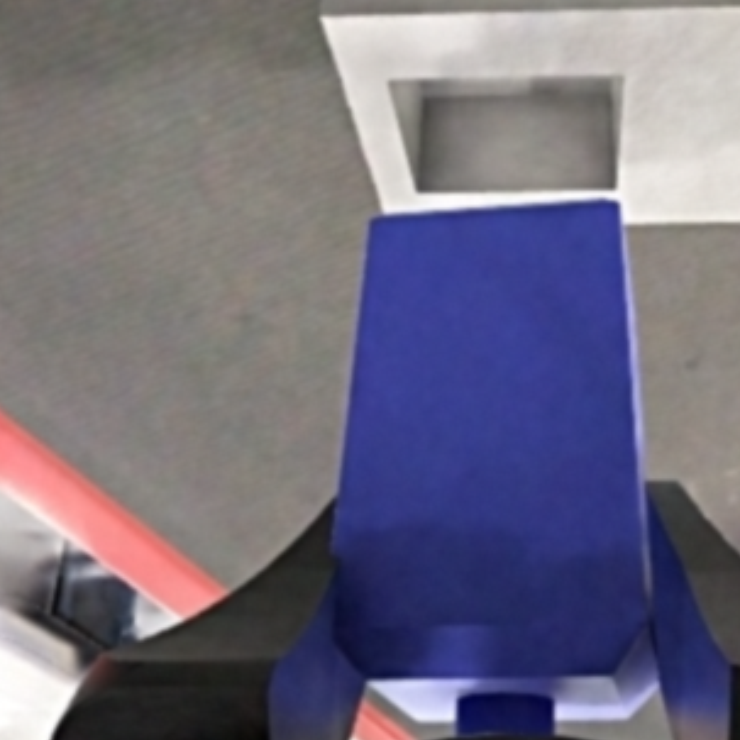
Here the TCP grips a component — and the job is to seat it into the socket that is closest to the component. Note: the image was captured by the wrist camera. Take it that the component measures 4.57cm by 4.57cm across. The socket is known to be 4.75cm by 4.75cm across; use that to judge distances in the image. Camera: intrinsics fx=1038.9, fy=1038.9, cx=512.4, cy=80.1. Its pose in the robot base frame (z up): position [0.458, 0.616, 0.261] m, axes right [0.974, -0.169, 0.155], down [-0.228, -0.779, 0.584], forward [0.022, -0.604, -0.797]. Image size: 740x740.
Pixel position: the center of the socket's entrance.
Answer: [510, 139]
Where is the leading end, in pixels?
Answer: [511, 263]
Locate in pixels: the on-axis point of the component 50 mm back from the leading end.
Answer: [507, 528]
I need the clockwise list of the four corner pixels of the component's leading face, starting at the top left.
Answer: [372, 210], [616, 192], [631, 309], [424, 321]
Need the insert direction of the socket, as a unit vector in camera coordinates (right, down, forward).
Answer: [0.01, -0.82, 0.57]
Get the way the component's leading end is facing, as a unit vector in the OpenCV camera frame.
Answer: [0.01, -0.77, 0.64]
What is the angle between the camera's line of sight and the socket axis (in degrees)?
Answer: 58.5°
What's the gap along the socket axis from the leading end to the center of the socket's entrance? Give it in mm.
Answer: 31.4 mm
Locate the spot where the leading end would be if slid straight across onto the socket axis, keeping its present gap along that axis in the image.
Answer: [509, 273]
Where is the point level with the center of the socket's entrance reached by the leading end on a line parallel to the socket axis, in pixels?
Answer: [512, 127]
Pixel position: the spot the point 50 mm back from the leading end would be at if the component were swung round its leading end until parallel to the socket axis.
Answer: [508, 535]
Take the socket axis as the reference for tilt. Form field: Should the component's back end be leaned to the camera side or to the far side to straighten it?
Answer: The back end should be leaned 5.0° to the far side.
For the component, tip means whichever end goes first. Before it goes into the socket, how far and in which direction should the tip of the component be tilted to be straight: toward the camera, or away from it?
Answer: 5.0° toward the camera
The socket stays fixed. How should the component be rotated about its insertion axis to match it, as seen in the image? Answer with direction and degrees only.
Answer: clockwise 5.7 degrees
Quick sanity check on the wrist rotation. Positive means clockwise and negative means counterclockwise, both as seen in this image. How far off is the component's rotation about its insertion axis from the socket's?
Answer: -5.7°
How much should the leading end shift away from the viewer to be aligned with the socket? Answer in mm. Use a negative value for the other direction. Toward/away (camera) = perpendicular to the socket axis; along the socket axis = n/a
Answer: 4.8
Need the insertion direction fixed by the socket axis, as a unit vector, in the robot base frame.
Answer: [0.21, 0.29, -0.93]
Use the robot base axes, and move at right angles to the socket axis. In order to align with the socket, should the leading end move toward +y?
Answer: no
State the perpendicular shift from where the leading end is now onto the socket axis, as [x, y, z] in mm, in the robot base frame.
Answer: [-0.9, -4.4, -1.6]
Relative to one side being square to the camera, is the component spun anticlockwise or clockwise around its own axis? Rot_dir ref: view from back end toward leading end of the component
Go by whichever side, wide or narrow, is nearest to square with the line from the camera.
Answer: anticlockwise
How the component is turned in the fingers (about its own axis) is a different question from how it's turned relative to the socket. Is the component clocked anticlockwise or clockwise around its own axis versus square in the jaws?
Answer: anticlockwise
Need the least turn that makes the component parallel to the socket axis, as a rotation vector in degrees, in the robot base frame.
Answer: [5, -1, 1]
